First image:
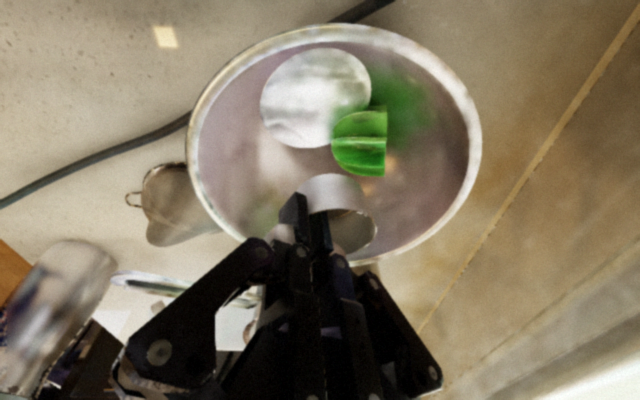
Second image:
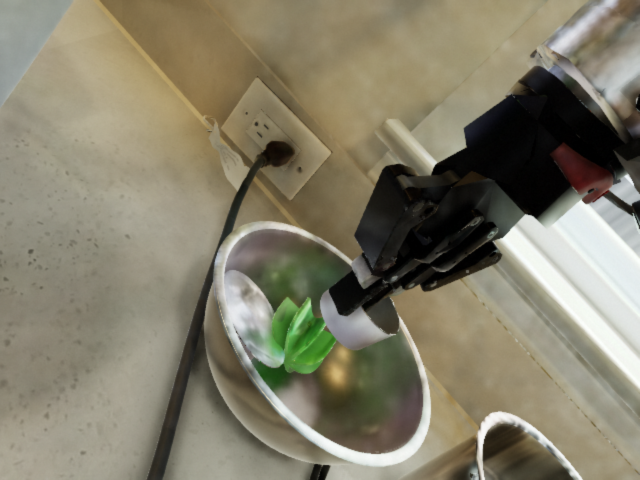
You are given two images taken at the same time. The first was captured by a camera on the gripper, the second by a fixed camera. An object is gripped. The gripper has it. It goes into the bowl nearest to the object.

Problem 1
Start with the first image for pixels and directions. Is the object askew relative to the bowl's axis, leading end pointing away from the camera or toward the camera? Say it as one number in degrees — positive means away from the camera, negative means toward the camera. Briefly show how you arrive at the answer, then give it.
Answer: If it were straight, the object would be seen about 42° from end-on
It's seen about 49° from end-on
Its back end leans 49 - 42 = 7° away from the camera, so its leading end points toward the camera
Answer: -7
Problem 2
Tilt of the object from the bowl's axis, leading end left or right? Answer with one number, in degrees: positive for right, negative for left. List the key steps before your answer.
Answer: Leading end at [329, 197]
30 mm back along its center line: [332, 233]
If it were straight, that would be at [330, 230]
The difference has a component of 1.9 px right
At about 1.64 px/mm, that's 1.9 / 1.64 = 1.2 mm
Its back end leans asin(1.2 / 30) = 2° that way, so its leading end points left
Answer: -2
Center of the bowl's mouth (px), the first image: [332, 188]
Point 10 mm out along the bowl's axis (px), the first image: [332, 198]
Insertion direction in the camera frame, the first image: [0.00, -0.67, 0.74]
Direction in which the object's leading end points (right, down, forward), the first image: [-0.05, -0.76, 0.65]
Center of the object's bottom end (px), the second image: [341, 321]
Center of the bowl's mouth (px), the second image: [334, 325]
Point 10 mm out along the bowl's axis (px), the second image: [343, 317]
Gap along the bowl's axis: 8.3 mm
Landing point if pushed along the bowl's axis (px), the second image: [333, 327]
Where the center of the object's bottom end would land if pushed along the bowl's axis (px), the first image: [328, 189]
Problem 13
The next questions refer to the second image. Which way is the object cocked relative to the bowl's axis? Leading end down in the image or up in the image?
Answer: Up
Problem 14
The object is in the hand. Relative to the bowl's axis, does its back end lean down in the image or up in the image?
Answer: Down
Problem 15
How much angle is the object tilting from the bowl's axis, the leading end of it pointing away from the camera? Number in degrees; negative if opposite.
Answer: -4
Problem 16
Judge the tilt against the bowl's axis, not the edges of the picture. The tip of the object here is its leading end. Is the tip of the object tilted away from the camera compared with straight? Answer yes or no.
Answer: no
